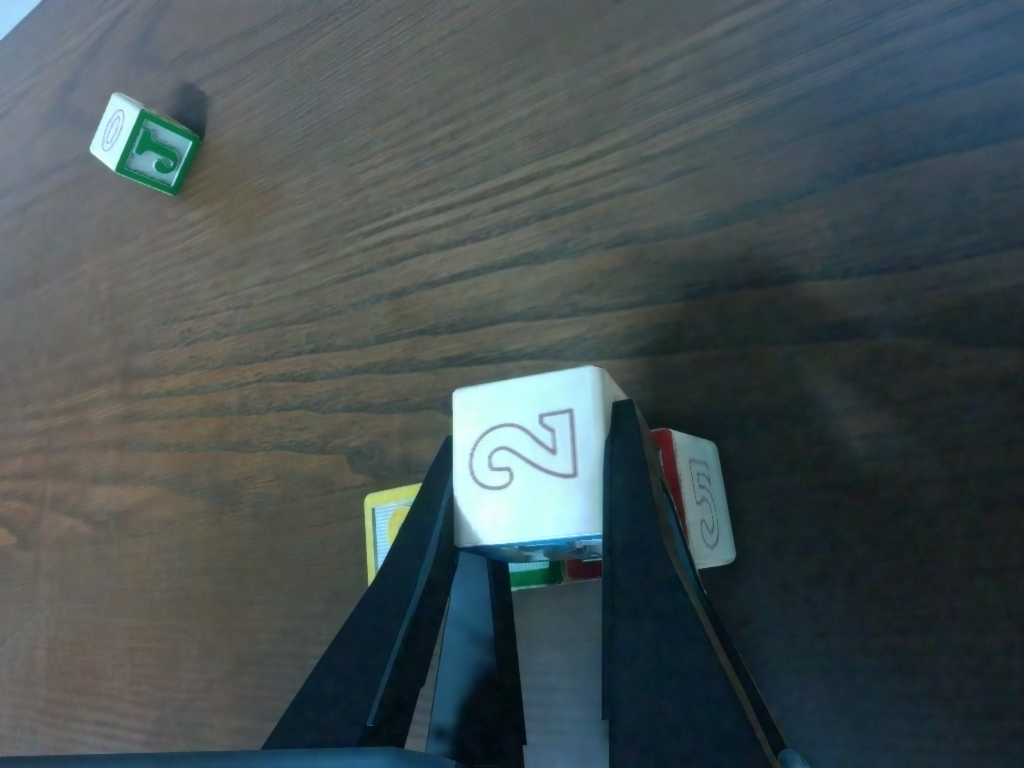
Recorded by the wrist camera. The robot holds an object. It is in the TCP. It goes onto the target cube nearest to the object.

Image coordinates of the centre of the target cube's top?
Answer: (617, 505)

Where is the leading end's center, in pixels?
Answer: (575, 486)

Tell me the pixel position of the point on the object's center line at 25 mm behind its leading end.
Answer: (534, 461)

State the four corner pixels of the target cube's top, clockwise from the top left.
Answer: (550, 449), (672, 424), (696, 570), (566, 582)

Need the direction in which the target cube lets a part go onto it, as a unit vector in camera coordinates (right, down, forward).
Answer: [0.55, 0.16, 0.82]

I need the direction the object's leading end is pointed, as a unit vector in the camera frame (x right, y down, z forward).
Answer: [0.38, 0.31, 0.87]

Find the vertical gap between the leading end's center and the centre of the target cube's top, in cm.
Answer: 1.00 cm

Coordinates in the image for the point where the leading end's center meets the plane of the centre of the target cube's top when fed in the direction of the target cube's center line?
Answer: (596, 488)

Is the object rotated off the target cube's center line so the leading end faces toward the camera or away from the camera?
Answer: Away

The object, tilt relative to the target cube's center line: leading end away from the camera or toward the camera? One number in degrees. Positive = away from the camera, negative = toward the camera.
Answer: +10.2

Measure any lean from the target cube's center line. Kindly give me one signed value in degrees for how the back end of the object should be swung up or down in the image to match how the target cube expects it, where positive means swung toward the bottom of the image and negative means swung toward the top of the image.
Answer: +8.9°

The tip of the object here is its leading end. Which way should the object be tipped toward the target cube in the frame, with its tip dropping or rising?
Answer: rising

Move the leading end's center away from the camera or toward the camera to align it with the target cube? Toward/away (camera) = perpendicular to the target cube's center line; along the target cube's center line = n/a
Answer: Toward

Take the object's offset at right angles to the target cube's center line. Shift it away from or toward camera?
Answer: Toward

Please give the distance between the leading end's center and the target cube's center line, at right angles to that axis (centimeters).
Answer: 0.62 cm
